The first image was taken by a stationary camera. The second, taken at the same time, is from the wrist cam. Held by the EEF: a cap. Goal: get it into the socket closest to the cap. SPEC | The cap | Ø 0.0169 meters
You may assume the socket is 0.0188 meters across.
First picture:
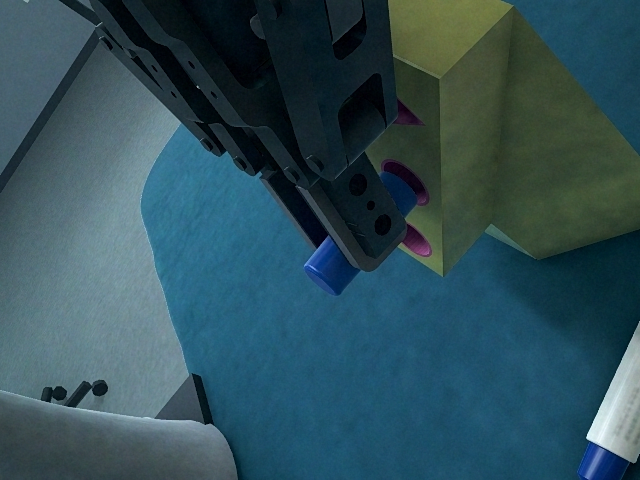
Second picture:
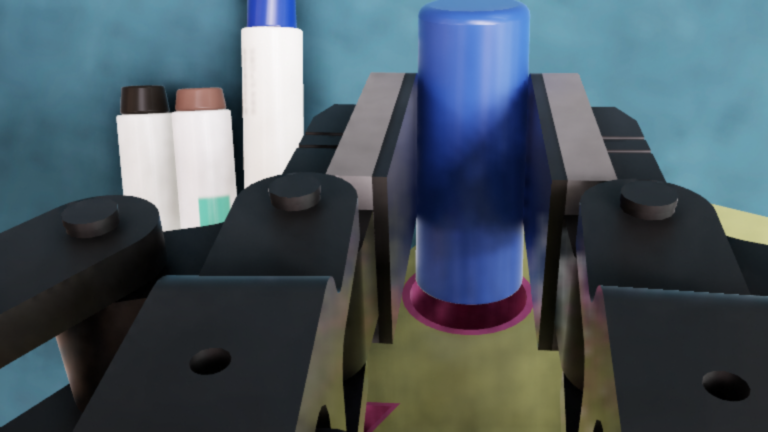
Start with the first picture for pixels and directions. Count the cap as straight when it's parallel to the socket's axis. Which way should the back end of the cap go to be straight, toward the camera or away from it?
Toward the camera, by 3°.
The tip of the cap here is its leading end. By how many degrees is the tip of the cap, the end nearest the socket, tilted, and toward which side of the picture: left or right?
4° to the left
